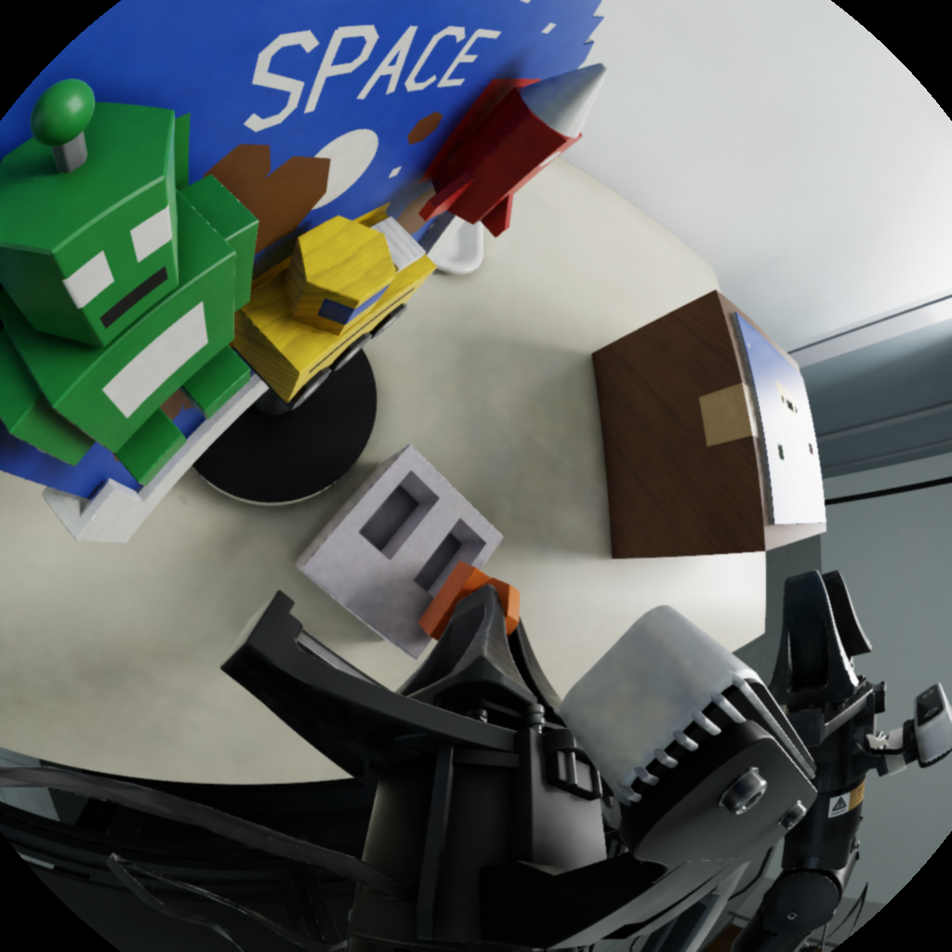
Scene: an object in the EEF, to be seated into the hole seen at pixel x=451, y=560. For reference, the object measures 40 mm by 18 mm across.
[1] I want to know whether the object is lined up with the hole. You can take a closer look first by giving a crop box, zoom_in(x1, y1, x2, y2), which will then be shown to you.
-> zoom_in(250, 390, 560, 700)
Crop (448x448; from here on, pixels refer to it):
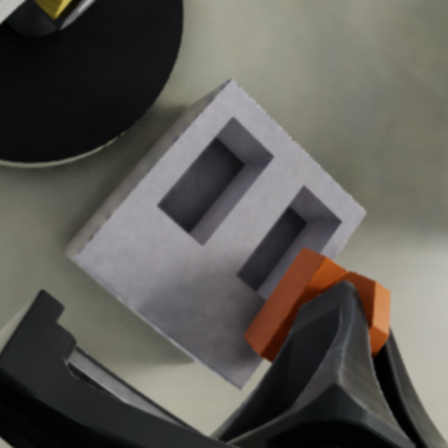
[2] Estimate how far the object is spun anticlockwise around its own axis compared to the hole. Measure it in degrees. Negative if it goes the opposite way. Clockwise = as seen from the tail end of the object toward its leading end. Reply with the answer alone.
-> +7
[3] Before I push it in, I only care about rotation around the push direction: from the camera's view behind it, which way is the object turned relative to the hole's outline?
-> Counterclockwise
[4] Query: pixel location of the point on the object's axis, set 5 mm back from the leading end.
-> (296, 307)
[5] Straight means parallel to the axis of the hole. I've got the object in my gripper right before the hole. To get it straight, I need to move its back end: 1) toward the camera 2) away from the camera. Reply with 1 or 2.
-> 2
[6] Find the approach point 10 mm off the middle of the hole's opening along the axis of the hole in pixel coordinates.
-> (303, 247)
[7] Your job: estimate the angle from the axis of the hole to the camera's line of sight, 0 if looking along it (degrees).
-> 26°
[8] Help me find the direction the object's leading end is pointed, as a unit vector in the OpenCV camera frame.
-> [-0.40, 0.03, 0.92]
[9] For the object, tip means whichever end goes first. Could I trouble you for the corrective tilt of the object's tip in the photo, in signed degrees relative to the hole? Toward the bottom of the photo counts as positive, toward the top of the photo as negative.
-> +9°
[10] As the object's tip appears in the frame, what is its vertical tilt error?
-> Tip tilted up
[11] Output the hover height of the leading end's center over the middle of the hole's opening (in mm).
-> 6.6 mm
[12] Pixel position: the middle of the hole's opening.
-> (291, 247)
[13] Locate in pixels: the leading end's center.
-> (291, 303)
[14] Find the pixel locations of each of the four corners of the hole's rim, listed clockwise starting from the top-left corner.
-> (303, 184), (342, 221), (278, 310), (235, 274)
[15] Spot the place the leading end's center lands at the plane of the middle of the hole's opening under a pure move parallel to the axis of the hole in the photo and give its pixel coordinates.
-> (283, 301)
